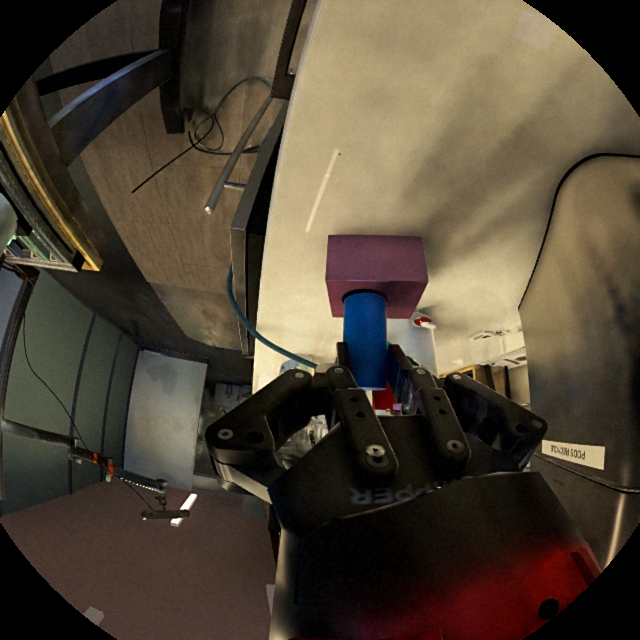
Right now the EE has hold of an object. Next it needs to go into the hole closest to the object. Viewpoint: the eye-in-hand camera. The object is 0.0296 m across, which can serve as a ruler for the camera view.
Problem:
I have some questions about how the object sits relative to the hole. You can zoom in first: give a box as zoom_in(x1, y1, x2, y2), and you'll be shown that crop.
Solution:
zoom_in(280, 220, 470, 410)
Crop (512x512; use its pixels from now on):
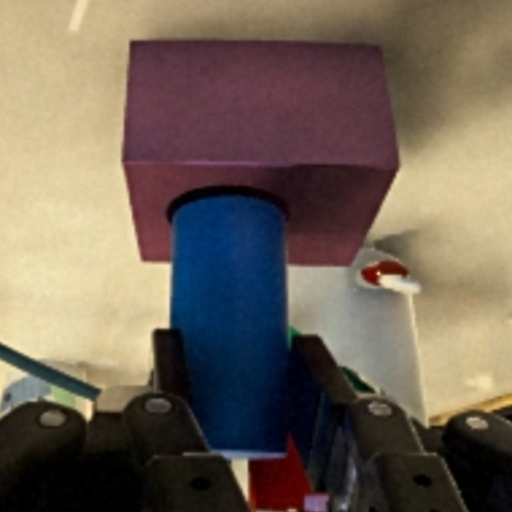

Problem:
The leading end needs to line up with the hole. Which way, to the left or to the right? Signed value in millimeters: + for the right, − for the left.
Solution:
0

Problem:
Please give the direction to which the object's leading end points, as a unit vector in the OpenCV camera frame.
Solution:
[0.06, -0.94, 0.32]

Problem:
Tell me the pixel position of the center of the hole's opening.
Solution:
x=228, y=215

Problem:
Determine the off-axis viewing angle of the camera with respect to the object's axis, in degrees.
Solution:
67

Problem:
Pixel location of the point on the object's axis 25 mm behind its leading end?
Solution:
x=228, y=311

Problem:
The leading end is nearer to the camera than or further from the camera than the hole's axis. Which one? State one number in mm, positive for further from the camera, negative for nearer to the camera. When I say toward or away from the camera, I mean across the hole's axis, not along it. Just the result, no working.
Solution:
-2

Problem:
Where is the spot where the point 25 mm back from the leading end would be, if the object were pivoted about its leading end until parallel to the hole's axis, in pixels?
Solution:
x=228, y=310

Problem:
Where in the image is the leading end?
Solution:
x=229, y=218

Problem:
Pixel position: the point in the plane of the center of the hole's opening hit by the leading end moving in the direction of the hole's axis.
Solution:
x=229, y=211

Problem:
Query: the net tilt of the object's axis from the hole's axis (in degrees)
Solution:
3
